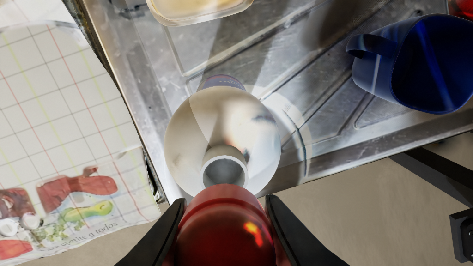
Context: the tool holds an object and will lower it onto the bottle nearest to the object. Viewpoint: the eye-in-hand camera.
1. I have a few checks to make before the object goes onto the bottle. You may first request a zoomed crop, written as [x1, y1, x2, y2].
[80, 56, 290, 266]
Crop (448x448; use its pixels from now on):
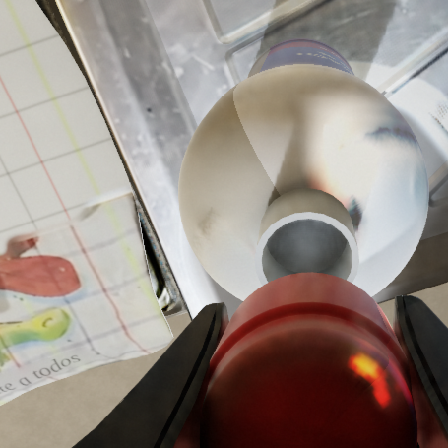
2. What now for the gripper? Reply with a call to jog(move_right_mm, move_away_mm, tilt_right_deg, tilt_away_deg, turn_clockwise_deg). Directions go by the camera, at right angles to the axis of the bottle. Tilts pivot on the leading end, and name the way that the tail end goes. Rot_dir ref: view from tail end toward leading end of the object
jog(0.1, -1.8, 0, 15, 0)
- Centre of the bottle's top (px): (307, 261)
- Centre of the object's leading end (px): (309, 356)
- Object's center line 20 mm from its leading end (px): (309, 407)
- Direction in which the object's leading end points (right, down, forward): [-0.04, -0.01, 1.00]
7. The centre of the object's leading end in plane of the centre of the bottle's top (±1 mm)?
No
